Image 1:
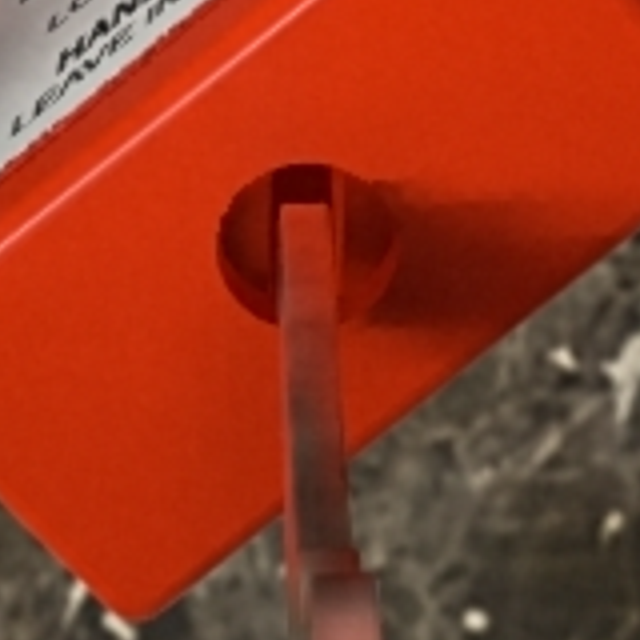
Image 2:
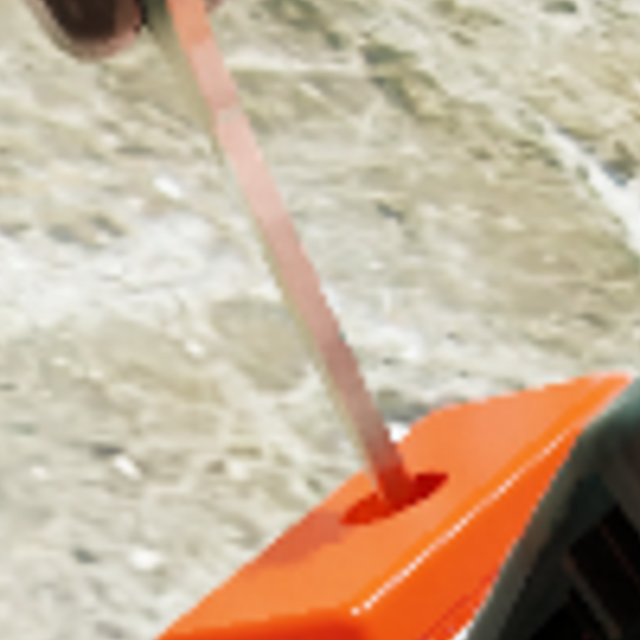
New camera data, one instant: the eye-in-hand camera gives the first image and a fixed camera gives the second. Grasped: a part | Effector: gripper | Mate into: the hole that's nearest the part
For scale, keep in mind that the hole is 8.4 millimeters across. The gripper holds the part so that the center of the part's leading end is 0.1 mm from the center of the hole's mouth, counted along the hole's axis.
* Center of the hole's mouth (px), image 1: (307, 247)
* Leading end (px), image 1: (302, 241)
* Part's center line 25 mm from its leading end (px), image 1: (321, 608)
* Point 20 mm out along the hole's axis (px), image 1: (320, 511)
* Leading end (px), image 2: (397, 497)
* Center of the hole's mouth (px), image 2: (394, 498)
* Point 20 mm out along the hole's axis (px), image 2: (276, 241)
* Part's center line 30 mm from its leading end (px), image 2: (213, 102)
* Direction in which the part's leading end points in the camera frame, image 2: [0.39, 0.87, 0.31]
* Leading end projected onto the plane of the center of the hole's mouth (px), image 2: (397, 498)
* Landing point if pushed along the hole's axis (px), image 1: (302, 240)
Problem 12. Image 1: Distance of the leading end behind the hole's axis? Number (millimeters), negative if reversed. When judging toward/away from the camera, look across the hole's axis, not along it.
-0.3
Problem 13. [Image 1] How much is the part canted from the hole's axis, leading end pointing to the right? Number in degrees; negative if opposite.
0
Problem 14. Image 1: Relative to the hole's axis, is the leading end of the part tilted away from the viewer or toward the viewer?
Toward
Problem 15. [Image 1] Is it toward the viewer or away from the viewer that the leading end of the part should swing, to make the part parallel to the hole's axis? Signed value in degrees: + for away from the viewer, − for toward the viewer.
2
